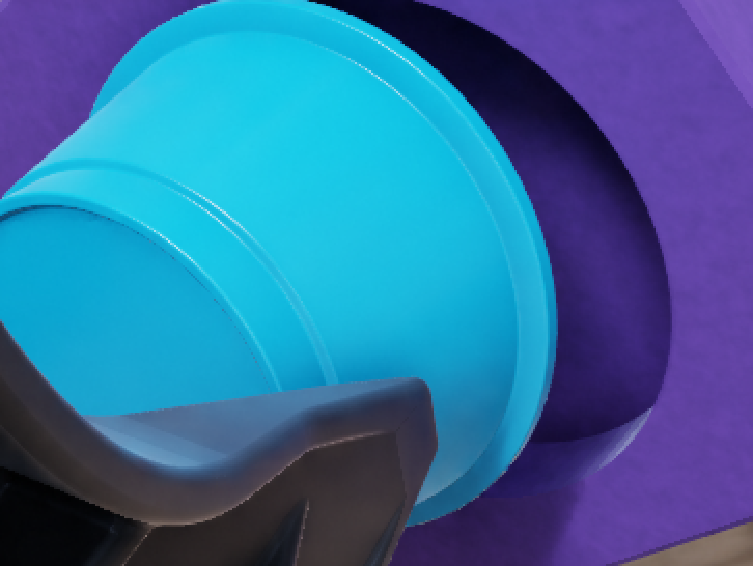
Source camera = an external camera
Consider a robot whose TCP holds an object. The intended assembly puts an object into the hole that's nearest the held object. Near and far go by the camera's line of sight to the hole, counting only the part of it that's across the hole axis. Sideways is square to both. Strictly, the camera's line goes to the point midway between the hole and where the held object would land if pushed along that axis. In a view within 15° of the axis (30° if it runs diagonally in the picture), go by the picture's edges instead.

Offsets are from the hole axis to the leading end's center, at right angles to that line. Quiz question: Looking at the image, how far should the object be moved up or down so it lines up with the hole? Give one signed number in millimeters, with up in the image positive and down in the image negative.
-8.4 mm
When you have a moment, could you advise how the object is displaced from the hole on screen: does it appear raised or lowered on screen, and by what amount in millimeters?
Raised, 8.4 mm
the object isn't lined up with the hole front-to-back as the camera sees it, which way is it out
back, away from the camera
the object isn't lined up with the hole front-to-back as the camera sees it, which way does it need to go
forward, toward the camera
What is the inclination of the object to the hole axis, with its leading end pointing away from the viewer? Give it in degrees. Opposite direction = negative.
5.8
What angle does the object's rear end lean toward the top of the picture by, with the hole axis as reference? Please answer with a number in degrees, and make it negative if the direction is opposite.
4.1
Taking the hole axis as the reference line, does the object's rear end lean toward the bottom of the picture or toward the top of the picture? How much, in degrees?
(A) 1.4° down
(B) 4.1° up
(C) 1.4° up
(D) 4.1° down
B
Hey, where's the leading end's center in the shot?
(304, 277)
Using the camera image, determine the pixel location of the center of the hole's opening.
(408, 267)
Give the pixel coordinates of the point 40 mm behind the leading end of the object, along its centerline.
(119, 405)
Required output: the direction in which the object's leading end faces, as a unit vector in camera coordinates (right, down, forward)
[0.54, -0.47, 0.69]
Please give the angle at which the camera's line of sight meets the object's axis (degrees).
41.6°
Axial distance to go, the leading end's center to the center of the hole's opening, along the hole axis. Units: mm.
8.8 mm
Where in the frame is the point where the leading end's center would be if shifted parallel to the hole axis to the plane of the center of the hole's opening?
(340, 247)
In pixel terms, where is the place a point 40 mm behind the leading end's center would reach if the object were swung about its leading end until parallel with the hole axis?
(120, 438)
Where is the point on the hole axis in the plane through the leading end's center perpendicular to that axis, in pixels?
(374, 299)
